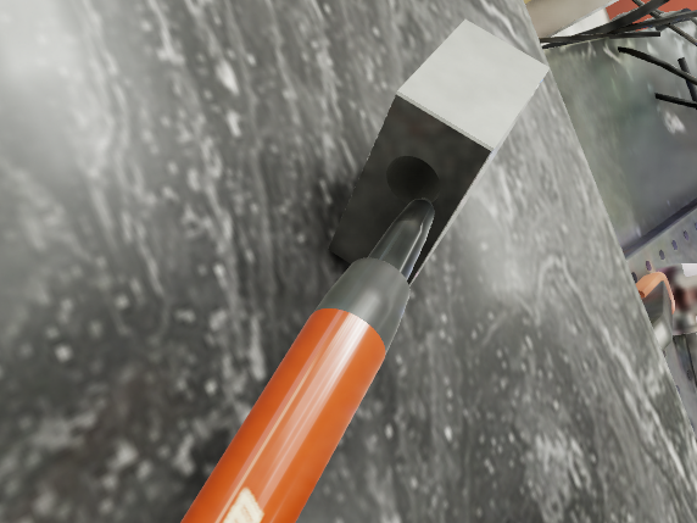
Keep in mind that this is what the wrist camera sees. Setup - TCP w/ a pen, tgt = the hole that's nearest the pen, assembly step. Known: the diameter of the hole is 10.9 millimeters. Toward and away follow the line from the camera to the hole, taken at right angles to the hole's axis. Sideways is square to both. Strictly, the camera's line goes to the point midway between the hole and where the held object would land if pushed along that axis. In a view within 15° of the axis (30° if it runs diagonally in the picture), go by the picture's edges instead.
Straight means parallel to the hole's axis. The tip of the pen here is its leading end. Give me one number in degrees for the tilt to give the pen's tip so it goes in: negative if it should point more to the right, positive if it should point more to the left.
-4°
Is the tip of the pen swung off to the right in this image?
No.
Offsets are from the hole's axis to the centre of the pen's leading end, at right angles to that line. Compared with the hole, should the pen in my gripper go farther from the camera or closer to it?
It should go closer to the camera.
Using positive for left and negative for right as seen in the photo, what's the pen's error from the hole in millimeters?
-4.3 mm
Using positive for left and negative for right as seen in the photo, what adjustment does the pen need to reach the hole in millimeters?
+4.3 mm
